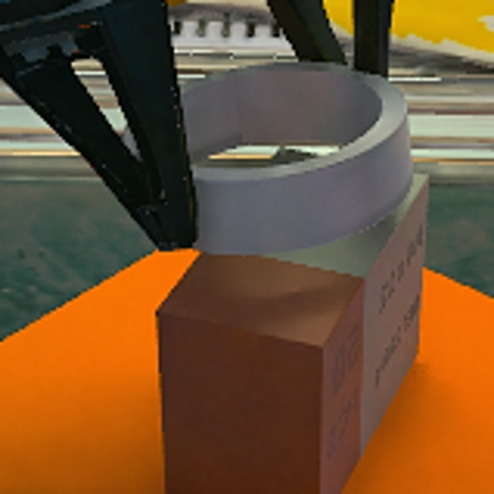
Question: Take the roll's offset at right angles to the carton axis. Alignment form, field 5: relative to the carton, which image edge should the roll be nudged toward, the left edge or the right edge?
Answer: Right edge
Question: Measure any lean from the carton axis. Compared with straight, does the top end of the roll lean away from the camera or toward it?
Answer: away
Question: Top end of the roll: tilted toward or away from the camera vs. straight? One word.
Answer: away
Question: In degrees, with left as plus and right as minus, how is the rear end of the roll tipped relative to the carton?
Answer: +7°
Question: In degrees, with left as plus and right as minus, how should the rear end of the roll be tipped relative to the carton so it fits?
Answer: -7°
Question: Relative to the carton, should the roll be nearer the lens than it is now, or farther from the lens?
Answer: Nearer
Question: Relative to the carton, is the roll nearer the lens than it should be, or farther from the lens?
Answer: Farther
